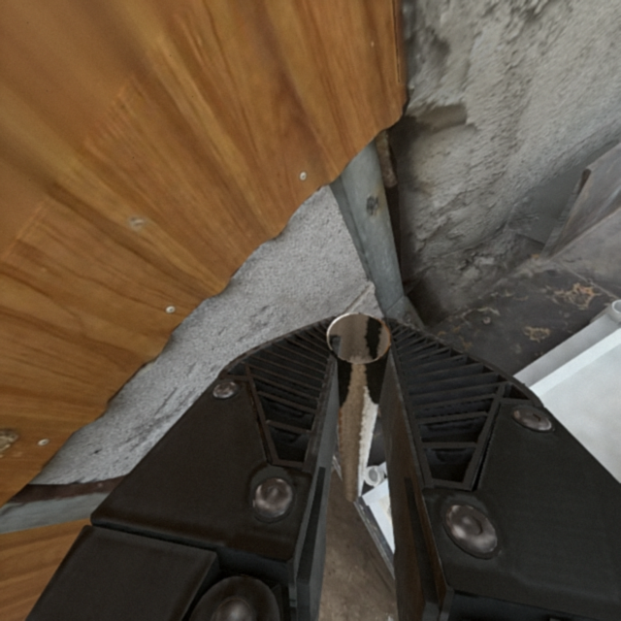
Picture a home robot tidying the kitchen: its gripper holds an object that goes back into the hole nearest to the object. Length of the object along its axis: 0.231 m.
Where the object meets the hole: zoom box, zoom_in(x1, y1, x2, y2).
zoom_in(310, 440, 410, 540)
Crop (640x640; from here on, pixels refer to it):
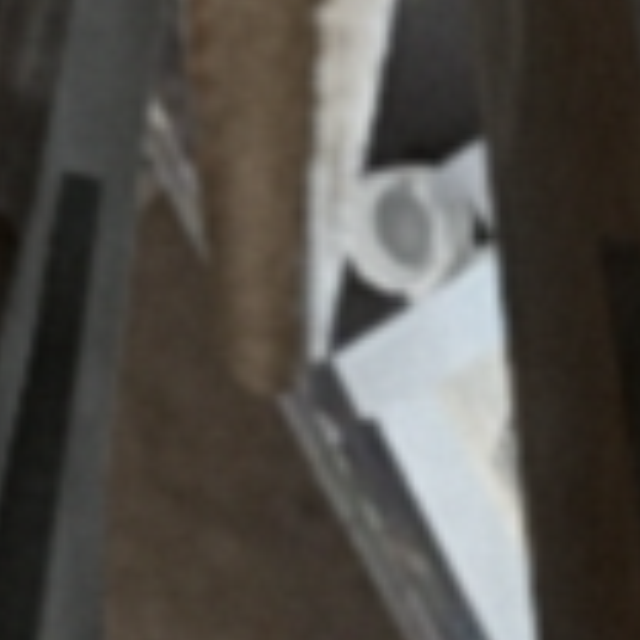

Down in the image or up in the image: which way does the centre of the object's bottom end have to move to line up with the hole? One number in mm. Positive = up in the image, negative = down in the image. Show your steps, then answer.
Leading end at (270, 327), hole at (392, 230)
Gap along the axis ≈ 117.3 mm
Pushed straight in, it lands at (393, 268)
Its miss has a component of 37.9 px down in the image
Scale that way ≈ 6.01 px/mm
Offset = 37.9 / 6.01 = 6.3 mm
=> 6.3

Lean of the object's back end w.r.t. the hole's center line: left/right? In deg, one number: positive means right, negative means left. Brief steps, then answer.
Leading end at (270, 327)
50 mm back along its center line: (273, 257)
If it were straight, that would be at (180, 370)
The difference has a component of 93.9 px right
At about 8.43 px/mm, that's 93.9 / 8.43 = 11.1 mm
Its back end leans asin(11.1 / 50) = 13° that way, so its leading end points left
=> 13

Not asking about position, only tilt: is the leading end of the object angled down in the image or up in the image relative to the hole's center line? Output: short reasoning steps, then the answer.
Leading end at (270, 327)
50 mm back along its center line: (273, 257)
If it were straight, that would be at (180, 370)
The difference has a component of 113.6 px up in the image
At about 10.32 px/mm, that's 113.6 / 10.32 = 11.0 mm
Its back end leans asin(11.0 / 50) = 13° that way, so its leading end points down in the image
=> down

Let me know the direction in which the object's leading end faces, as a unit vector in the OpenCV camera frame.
[0.11, 0.66, 0.74]

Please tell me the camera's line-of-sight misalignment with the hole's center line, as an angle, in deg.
9
